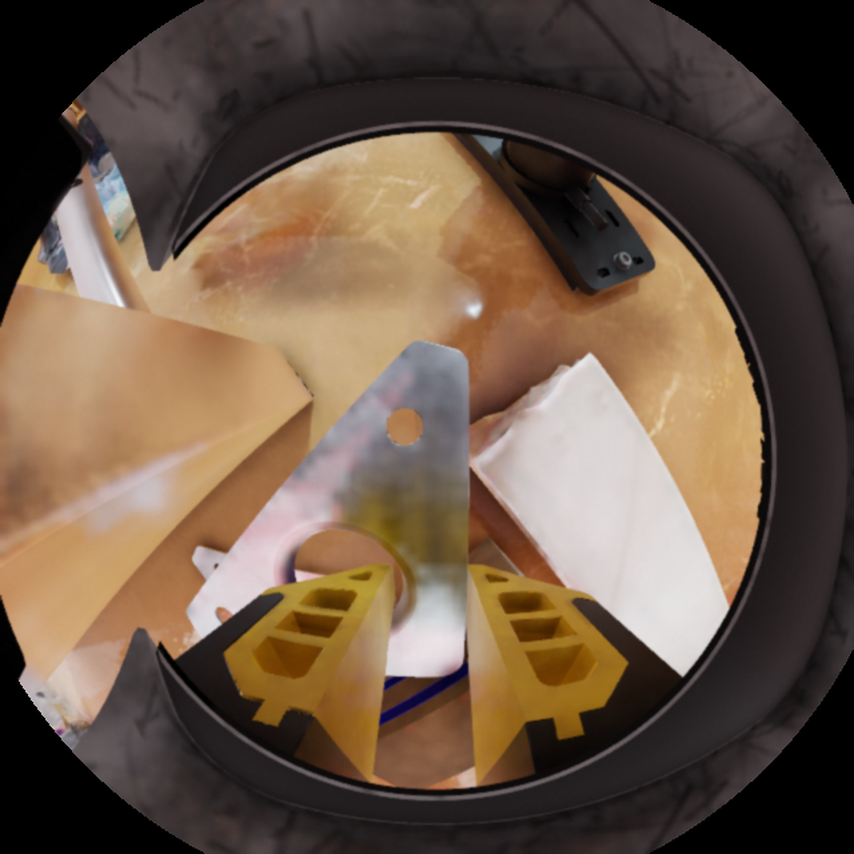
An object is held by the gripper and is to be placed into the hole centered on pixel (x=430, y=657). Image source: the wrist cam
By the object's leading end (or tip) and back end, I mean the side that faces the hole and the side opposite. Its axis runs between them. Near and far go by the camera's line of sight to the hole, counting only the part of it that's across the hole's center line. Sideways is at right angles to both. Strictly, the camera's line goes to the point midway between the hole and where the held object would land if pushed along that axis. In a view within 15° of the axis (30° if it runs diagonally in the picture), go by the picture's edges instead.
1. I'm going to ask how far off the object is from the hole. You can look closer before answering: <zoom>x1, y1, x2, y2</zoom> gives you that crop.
<zoom>170, 350, 670, 850</zoom>
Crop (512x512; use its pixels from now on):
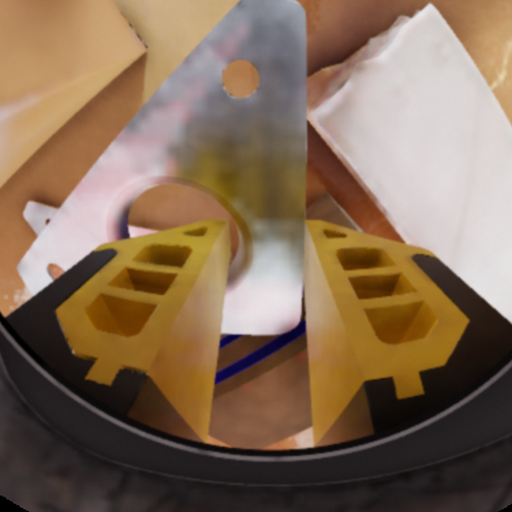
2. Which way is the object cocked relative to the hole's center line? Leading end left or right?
right
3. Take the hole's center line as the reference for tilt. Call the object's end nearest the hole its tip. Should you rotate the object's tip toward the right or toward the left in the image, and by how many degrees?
Toward the left, 6°
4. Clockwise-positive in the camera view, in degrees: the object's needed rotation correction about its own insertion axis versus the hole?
-8°
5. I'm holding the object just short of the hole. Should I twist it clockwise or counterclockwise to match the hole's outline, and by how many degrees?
Counterclockwise, 8 degrees.
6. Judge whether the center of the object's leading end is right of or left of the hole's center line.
right
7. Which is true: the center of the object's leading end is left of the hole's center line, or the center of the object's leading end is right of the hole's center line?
right
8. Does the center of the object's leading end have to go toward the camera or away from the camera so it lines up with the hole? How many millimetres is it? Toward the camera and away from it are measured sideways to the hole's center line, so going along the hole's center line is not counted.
away, 24.8 mm
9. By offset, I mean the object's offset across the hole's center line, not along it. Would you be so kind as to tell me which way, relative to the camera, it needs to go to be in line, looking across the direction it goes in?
Away from the camera
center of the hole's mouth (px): [267, 314]
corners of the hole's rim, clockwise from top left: [217, 341], [320, 270], [324, 278], [215, 351]
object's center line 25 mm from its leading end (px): [234, 289]
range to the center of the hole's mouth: 14.3 cm
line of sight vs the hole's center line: 62 degrees
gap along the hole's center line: 2.6 mm
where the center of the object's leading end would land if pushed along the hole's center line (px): [296, 332]
